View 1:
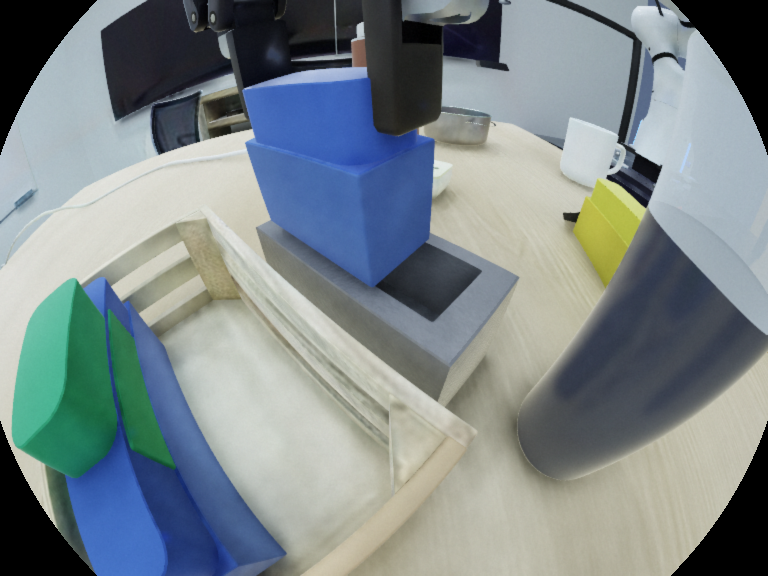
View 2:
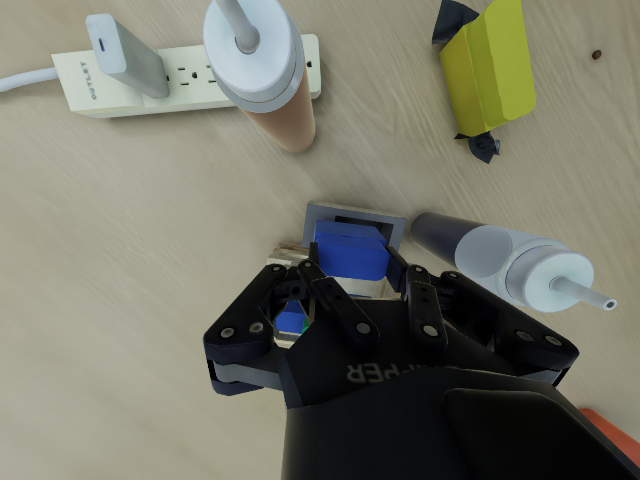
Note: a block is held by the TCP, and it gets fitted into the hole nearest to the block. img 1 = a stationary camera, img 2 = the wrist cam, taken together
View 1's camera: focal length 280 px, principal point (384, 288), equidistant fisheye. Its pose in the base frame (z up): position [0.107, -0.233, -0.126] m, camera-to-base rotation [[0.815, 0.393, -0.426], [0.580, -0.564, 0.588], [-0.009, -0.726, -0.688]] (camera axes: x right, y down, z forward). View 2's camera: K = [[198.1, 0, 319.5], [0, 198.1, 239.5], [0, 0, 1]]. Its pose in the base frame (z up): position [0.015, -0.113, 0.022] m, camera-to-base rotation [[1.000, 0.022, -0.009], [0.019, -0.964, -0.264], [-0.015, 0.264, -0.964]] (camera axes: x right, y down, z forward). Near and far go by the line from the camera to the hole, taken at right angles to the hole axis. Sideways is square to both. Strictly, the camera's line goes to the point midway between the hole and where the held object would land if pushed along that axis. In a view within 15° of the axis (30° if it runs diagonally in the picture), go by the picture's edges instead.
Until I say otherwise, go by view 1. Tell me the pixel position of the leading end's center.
(341, 226)
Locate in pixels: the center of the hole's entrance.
(388, 253)
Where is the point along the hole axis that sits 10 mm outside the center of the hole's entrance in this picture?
(388, 231)
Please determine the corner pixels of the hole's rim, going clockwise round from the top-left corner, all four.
(305, 241), (360, 212), (483, 270), (432, 322)
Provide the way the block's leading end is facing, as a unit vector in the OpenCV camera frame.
[0.05, 0.64, 0.76]
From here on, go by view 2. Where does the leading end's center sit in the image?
(343, 236)
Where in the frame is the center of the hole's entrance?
(361, 234)
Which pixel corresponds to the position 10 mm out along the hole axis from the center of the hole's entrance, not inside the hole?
(363, 236)
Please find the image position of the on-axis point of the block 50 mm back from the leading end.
(350, 258)
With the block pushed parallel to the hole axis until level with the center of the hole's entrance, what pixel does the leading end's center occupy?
(342, 235)
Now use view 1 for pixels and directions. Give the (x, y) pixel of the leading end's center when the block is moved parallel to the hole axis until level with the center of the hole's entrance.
(342, 239)
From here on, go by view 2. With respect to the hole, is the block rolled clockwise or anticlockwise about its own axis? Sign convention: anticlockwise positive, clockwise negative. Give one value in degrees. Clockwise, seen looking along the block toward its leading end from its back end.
1
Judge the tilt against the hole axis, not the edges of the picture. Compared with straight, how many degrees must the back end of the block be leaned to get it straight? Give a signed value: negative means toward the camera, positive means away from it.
-7°
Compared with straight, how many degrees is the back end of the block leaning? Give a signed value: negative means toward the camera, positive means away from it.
+7°
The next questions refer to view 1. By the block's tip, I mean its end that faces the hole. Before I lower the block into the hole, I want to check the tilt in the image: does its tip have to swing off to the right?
No
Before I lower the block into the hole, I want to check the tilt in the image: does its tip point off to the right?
Yes
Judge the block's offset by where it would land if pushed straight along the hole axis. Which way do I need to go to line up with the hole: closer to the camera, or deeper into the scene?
Closer to the camera.
